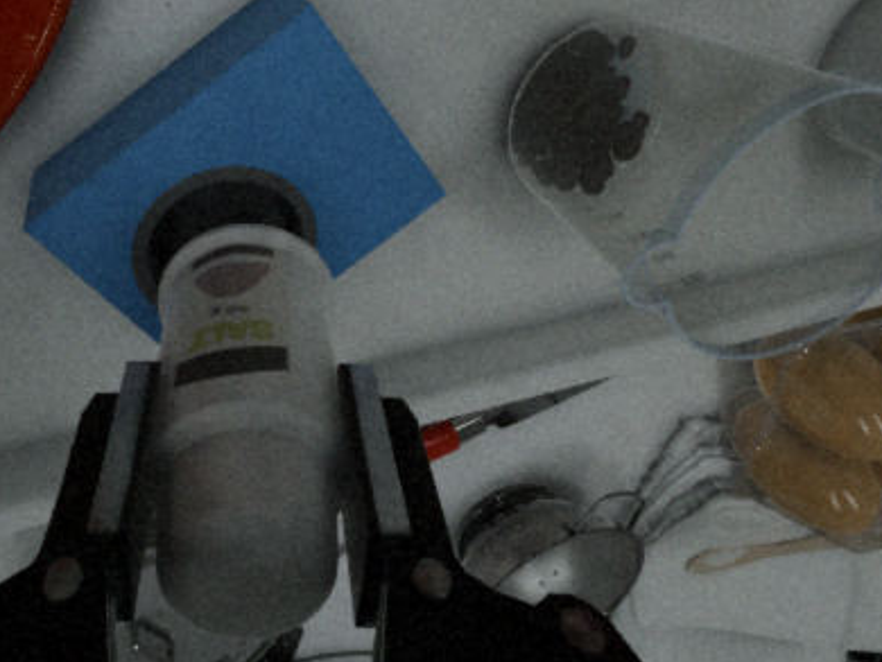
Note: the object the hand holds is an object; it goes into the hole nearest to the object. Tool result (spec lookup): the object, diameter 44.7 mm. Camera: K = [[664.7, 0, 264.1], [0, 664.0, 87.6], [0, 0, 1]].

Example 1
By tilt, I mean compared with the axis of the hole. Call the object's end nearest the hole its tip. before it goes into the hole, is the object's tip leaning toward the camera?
no
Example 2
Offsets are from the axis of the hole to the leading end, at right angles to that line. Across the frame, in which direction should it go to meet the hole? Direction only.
left
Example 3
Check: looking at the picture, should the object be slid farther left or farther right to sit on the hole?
Farther left
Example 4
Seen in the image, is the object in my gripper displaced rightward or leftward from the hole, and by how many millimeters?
Rightward, 1 mm
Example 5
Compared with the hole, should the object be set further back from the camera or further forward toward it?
Further back
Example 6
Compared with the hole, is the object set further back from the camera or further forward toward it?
Further forward
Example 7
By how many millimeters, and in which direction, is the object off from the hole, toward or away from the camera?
4 mm toward the camera
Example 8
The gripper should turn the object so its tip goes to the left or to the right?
So the tip goes to the left.
